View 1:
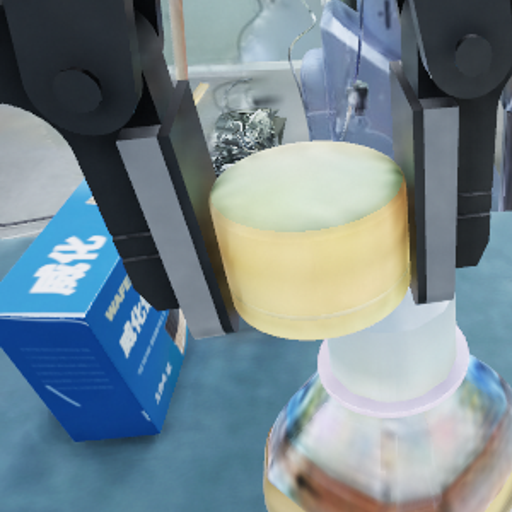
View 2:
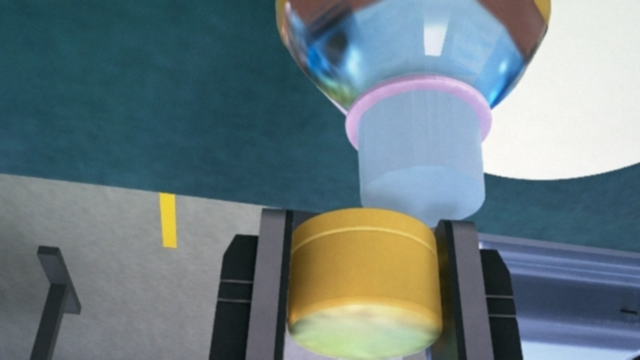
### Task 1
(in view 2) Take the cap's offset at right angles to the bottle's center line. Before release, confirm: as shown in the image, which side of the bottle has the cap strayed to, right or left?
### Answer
Left

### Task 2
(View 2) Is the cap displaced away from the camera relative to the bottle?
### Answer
Yes
